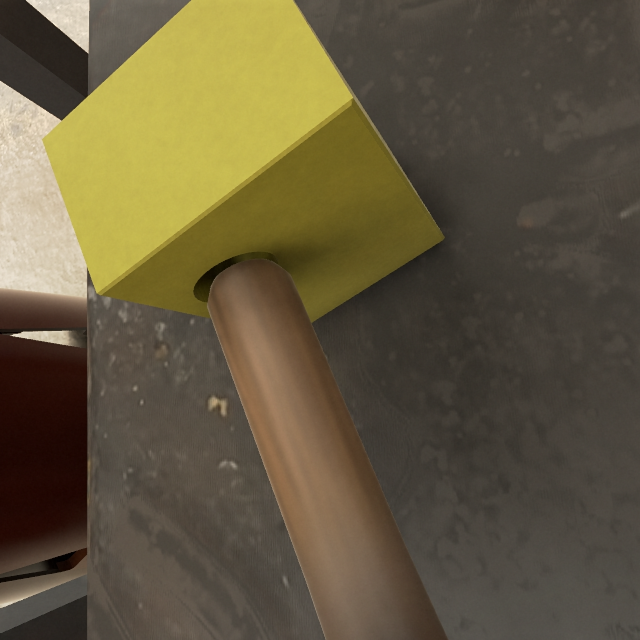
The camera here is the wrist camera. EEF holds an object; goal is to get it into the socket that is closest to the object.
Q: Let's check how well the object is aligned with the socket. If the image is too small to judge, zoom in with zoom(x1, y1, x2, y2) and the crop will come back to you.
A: zoom(100, 190, 480, 570)
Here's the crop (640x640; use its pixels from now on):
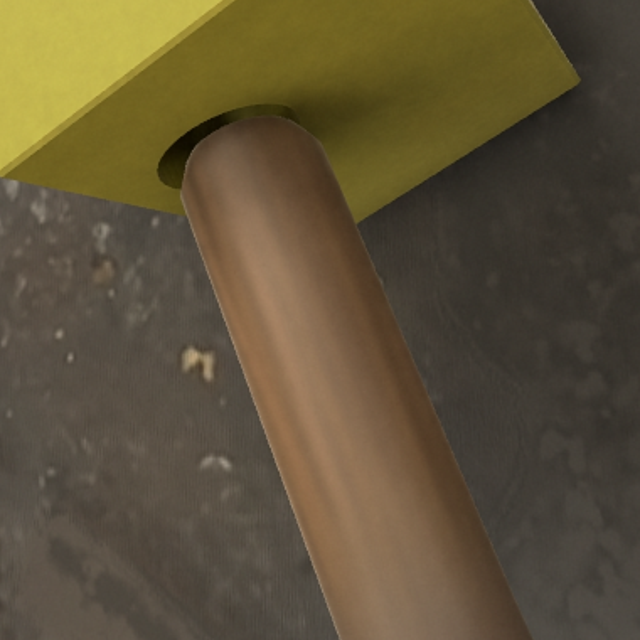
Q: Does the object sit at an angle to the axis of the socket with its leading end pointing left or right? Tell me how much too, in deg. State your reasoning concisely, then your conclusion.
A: Leading end at (243, 147)
50 mm back along its center line: (369, 470)
If it were straight, that would be at (389, 463)
The difference has a component of 21.9 px left
At about 7.81 px/mm, that's 21.9 / 7.81 = 2.8 mm
Its back end leans asin(2.8 / 50) = 3° that way, so its leading end points right
Answer: Right, 3°
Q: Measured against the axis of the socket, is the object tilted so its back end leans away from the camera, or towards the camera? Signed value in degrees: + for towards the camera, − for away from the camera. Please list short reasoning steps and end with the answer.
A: If it were straight, the object would be seen about 65° from end-on
It's seen about 61° from end-on
Its back end leans 65 - 61 = 4° towards the camera, so its leading end points away from the camera
Answer: 4
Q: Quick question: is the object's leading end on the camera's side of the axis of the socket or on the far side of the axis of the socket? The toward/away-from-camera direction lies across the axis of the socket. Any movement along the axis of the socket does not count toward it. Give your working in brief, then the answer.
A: Leading end at (243, 147), socket at (230, 149)
Gap along the axis ≈ 1.2 mm
Pushed straight in, it lands at (240, 140)
Its miss has a component of 3.5 px towards the camera
Scale that way ≈ 2.93 px/mm
Offset = 3.5 / 2.93 = 1.2 mm
Answer: Camera's side
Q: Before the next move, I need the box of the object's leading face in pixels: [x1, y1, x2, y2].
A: [182, 110, 301, 181]
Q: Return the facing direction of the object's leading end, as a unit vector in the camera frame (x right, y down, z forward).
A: [-0.37, -0.85, 0.37]
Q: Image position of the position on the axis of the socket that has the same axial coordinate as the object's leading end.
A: (233, 155)
